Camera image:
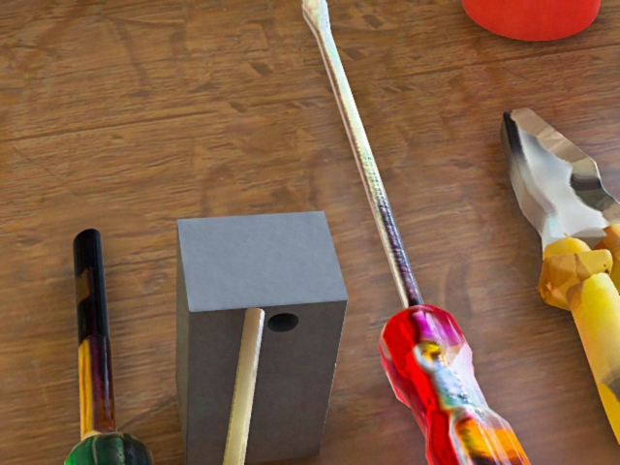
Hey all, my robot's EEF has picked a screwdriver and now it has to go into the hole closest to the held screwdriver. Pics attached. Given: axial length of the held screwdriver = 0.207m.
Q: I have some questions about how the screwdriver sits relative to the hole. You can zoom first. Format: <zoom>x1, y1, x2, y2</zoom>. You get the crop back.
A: <zoom>200, 220, 370, 390</zoom>
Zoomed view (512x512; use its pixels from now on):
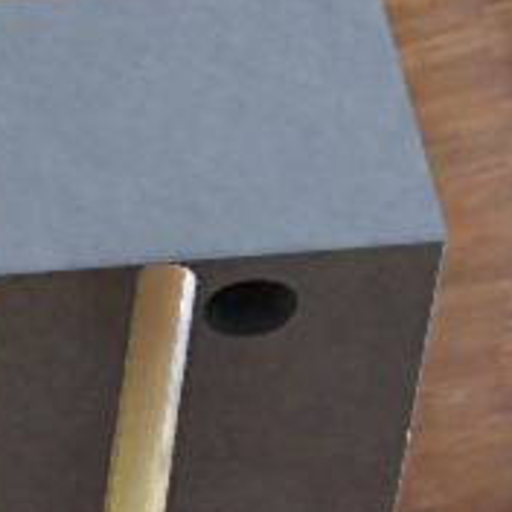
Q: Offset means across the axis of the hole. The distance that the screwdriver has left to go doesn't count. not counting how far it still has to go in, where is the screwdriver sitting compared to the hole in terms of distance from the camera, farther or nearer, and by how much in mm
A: nearer, 10.2 mm
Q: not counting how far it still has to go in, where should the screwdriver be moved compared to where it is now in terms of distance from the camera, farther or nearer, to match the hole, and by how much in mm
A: farther, 10.2 mm
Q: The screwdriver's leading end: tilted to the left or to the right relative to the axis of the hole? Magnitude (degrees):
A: Right, 20 degrees
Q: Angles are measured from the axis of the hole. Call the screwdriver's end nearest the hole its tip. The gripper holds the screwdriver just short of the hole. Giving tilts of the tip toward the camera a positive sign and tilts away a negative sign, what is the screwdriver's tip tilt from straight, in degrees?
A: +11°
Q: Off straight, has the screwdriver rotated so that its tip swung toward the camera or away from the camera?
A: Toward the camera
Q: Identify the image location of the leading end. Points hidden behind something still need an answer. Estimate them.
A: [168, 273]
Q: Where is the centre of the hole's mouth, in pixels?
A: [250, 308]
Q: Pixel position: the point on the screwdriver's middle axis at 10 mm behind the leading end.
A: [145, 389]
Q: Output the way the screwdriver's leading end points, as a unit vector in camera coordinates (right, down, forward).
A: [0.15, -0.84, 0.52]
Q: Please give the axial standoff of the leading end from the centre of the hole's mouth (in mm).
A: 3.1 mm
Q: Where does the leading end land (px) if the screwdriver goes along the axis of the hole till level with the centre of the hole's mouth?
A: [163, 243]
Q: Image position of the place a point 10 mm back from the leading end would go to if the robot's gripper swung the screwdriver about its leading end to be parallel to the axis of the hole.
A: [188, 373]
